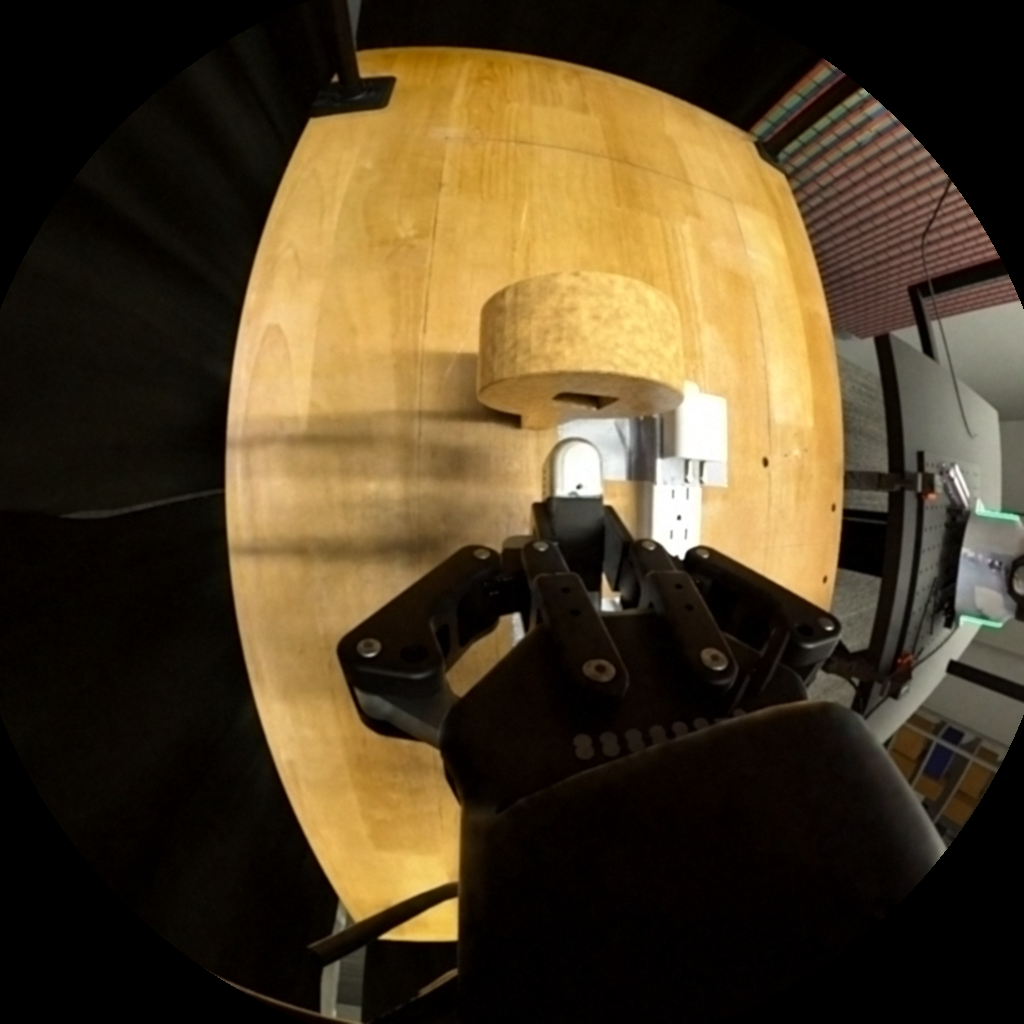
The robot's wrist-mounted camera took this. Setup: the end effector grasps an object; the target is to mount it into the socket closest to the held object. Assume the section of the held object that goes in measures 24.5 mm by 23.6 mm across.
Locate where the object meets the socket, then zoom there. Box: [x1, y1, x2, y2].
[460, 300, 770, 610]
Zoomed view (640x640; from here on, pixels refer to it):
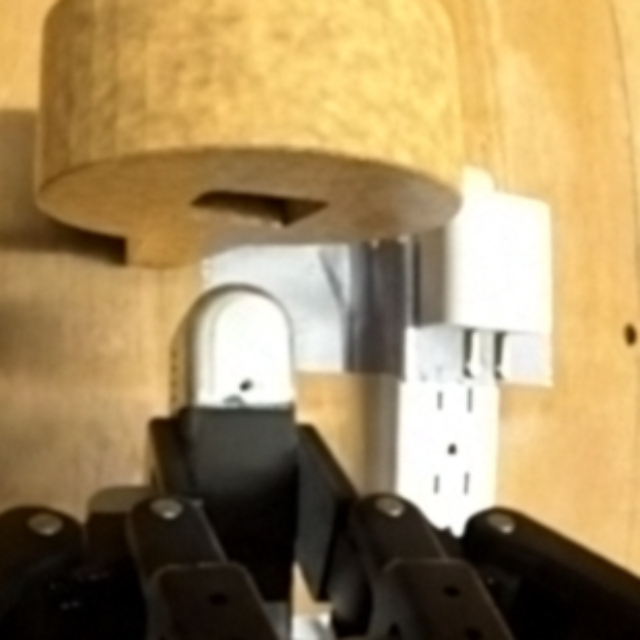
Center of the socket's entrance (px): (250, 209)
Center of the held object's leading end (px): (229, 293)
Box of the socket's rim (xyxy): [170, 188, 338, 227]
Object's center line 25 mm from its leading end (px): (230, 409)
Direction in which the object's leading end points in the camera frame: [0.02, -1.00, 0.08]
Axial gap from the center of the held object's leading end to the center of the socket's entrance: 18.3 mm
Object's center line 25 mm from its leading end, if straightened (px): (227, 410)
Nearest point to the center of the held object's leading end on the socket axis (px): (250, 293)
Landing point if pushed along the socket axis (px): (230, 209)

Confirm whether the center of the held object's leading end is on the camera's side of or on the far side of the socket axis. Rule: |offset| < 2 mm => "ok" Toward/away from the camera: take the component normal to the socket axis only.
ok

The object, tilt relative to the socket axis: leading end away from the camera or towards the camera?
Away

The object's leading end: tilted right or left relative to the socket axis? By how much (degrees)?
1.5 deg left

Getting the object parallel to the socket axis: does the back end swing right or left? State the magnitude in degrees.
1.5 deg left

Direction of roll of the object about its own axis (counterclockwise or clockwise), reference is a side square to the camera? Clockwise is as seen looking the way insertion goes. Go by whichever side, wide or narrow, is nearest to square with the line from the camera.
Clockwise
